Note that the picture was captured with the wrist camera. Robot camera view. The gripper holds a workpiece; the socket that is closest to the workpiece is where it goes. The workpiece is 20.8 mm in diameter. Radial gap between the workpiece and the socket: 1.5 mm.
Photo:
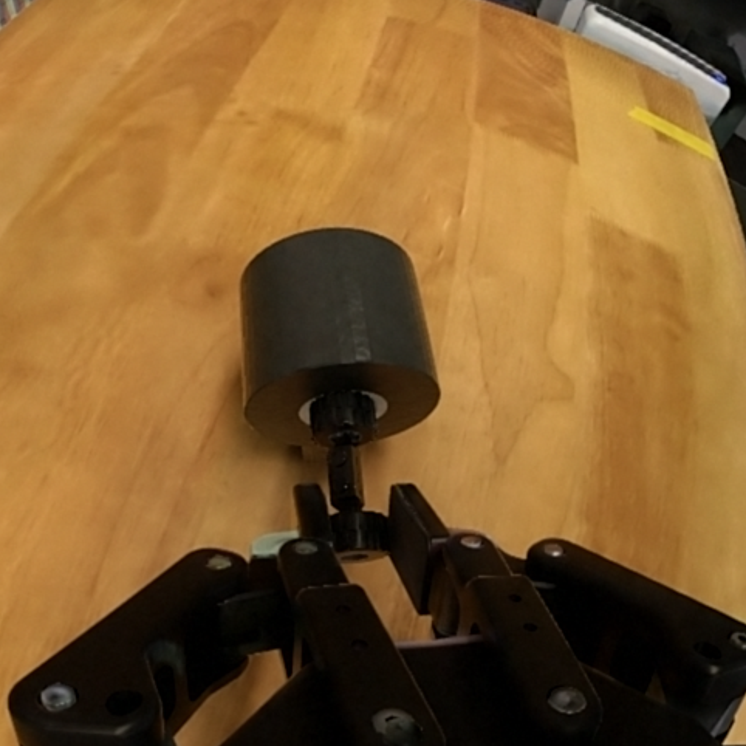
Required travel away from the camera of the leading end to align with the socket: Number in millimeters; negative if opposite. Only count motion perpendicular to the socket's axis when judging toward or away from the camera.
8.9
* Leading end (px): (341, 404)
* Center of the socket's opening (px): (343, 410)
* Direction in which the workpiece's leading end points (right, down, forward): [-0.02, -0.92, 0.40]
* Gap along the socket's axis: 1.9 mm
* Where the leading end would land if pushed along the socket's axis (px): (341, 399)
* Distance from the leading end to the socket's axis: 8.9 mm
